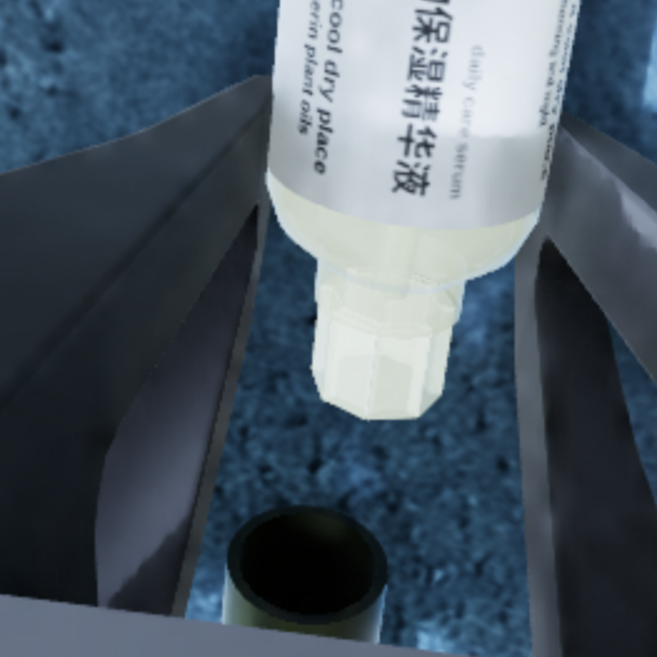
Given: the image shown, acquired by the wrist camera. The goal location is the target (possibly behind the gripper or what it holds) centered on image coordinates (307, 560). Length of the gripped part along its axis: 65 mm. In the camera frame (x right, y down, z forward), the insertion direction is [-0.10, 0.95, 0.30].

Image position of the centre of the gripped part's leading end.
[376, 382]
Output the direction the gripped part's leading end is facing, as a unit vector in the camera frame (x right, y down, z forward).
[-0.10, 0.95, 0.31]
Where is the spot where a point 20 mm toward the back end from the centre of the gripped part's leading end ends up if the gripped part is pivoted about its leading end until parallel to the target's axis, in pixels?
[397, 209]
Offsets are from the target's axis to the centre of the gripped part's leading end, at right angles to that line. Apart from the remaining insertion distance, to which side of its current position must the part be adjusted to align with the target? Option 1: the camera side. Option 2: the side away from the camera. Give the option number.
1
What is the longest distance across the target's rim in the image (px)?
139 px
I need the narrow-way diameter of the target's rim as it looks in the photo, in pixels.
100 px
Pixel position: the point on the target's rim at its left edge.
[239, 550]
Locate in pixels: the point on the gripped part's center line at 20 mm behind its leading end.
[399, 209]
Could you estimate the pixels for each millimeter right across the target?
8.9
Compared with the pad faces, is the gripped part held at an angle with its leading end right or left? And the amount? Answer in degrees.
0°
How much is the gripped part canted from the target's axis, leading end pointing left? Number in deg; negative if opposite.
0
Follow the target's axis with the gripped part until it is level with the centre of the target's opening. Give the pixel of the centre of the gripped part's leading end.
[353, 556]
